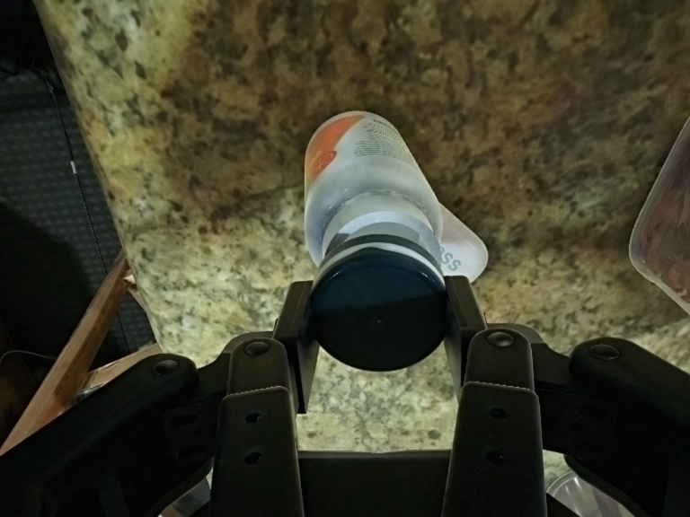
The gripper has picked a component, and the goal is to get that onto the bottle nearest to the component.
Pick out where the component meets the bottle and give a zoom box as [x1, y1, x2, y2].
[260, 130, 520, 390]
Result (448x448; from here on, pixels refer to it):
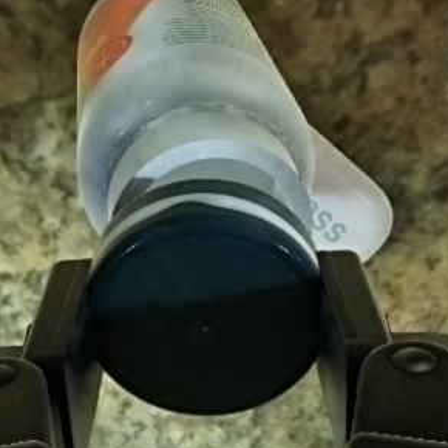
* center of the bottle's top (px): [212, 233]
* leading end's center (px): [204, 278]
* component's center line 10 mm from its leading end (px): [204, 312]
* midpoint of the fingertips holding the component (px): [206, 302]
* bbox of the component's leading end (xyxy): [91, 176, 320, 368]
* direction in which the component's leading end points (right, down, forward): [0.06, -0.50, 0.87]
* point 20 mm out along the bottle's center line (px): [226, 295]
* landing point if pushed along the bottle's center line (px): [198, 246]
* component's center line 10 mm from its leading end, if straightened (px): [211, 312]

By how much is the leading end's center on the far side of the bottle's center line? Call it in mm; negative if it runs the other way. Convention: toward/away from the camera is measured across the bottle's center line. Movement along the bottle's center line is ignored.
2

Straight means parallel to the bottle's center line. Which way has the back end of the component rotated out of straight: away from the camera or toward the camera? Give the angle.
Toward the camera, 2°

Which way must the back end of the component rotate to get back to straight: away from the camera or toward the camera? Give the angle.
Away from the camera, 2°

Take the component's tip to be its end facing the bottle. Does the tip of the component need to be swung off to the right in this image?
No.

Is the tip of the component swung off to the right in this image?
Yes.
